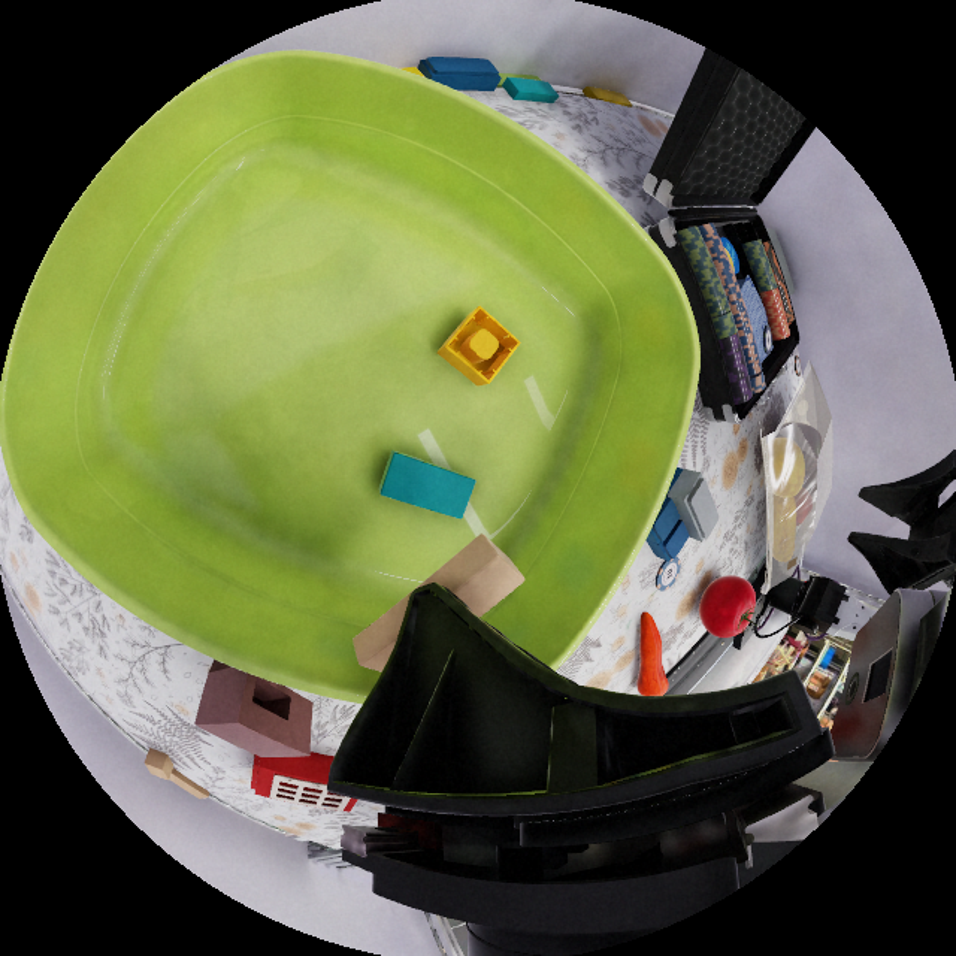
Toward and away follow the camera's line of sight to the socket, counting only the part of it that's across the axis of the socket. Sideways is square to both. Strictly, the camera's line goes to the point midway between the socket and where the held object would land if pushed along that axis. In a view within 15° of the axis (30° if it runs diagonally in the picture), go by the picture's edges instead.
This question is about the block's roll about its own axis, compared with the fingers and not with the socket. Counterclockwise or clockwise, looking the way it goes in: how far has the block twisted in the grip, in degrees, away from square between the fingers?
counterclockwise, 10 degrees

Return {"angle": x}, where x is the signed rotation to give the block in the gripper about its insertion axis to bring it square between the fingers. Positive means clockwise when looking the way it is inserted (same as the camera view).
{"angle": 10}

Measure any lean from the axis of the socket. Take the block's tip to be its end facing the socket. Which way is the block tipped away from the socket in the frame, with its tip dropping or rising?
dropping

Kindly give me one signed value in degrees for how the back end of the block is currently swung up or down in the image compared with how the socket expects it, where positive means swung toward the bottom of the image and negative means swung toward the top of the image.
-15°

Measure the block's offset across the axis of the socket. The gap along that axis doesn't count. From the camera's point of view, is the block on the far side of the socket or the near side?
The near side

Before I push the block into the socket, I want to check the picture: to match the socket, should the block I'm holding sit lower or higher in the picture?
lower

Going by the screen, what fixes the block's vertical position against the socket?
Bring it lower

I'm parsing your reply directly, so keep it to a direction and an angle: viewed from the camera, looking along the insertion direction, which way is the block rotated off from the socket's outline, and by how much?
counterclockwise 9°

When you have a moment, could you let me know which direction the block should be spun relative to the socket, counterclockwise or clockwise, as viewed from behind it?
Clockwise
